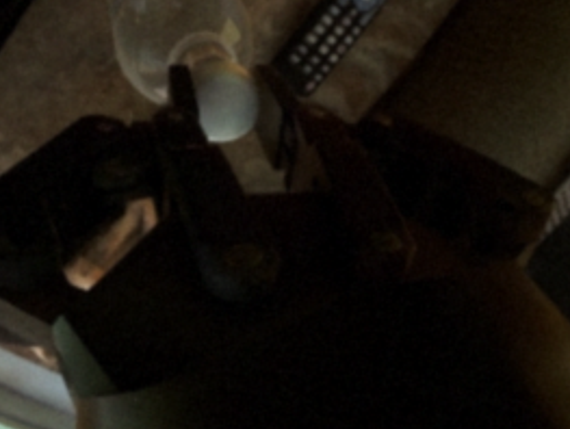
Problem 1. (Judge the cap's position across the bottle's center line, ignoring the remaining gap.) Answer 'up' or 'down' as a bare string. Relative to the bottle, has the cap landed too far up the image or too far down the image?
down
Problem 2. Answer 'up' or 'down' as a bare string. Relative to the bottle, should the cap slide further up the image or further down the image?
up
